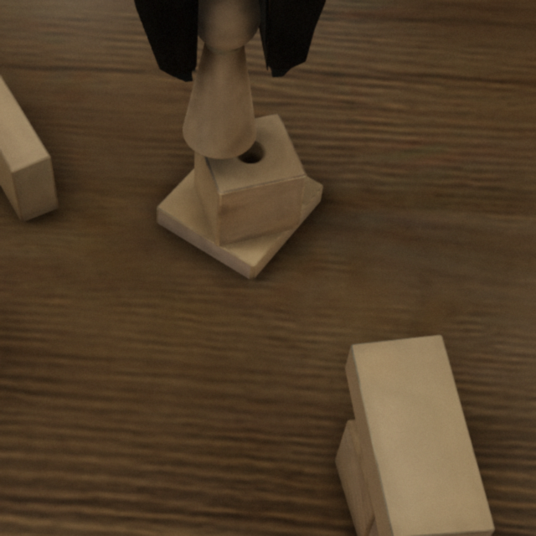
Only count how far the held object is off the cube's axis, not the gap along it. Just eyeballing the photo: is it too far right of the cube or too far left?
It's too far left.
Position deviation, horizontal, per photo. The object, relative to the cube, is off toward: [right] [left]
Left
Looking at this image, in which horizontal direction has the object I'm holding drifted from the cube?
To the left.
